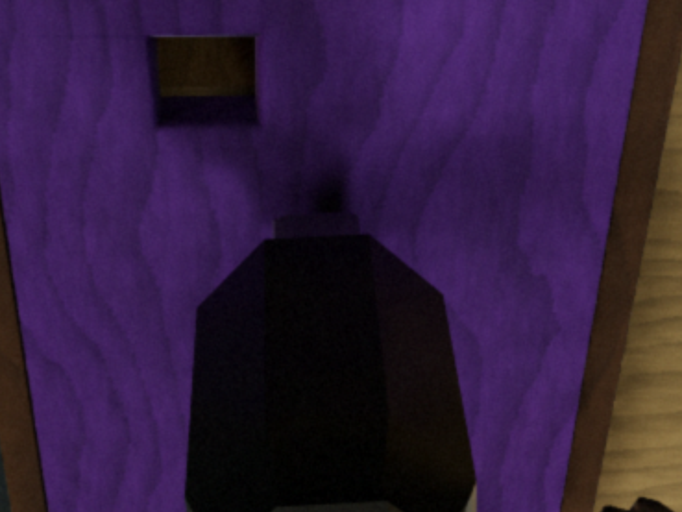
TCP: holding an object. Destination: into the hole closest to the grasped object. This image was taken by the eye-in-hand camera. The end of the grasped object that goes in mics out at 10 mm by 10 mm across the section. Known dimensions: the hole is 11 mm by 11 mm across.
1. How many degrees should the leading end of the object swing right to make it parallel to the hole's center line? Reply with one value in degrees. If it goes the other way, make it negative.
-1
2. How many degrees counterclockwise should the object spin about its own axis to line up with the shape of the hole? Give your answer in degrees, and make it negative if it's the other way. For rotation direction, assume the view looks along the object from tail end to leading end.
-3
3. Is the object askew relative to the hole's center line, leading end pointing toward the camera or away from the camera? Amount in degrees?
Away, 12°
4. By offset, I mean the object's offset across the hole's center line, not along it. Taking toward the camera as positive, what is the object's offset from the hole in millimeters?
-20 mm
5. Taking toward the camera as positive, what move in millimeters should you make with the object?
20 mm
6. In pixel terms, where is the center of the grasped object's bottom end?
x=316, y=239
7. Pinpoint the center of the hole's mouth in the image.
x=206, y=83
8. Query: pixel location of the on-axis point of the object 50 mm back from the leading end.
x=330, y=484
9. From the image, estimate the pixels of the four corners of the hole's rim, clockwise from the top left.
x=150, y=39, x=258, y=38, x=259, y=126, x=156, y=127
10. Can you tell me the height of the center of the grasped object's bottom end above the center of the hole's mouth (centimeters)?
0.3 cm
